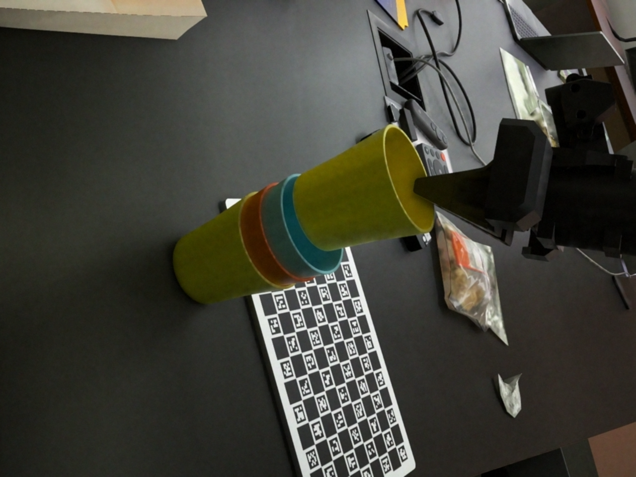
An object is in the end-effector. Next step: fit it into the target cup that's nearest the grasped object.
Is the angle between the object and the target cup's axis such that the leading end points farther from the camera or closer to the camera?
closer
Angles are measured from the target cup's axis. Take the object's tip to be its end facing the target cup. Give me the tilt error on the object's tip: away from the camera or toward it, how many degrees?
Toward the camera, 3.4°
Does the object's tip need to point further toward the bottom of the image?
Yes
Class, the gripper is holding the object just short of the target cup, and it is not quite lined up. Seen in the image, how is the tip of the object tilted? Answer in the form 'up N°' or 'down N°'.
up 2.2°
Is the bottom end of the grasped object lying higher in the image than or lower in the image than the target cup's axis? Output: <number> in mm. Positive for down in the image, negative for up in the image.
-7
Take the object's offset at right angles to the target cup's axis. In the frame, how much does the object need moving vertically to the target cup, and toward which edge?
7 mm, toward the bottom edge
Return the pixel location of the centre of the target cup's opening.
(313, 223)
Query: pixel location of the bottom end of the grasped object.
(312, 213)
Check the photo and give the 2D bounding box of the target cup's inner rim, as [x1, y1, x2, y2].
[282, 176, 341, 271]
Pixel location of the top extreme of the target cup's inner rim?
(294, 176)
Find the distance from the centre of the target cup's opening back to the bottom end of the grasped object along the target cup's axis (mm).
3 mm
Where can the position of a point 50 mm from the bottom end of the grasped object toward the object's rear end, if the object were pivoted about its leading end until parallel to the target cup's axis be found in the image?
(369, 190)
